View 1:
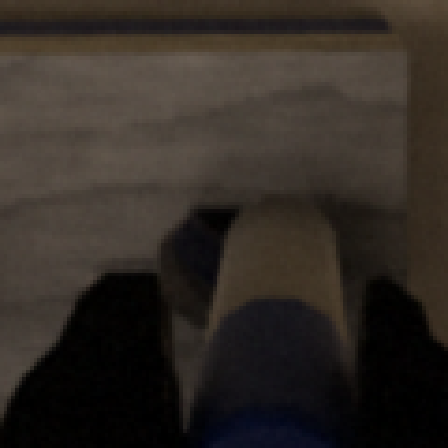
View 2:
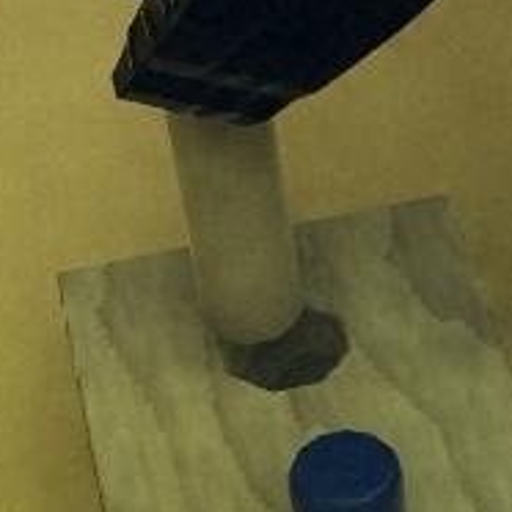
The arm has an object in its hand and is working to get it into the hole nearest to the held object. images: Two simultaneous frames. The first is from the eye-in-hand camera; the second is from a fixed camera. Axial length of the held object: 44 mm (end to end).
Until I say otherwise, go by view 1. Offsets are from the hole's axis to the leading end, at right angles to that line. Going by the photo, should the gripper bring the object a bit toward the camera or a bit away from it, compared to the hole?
A bit away from the camera, 2 mm.
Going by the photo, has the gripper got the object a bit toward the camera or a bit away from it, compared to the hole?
A bit toward the camera, 2 mm.
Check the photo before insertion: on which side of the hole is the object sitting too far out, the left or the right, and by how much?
The right, 4 mm
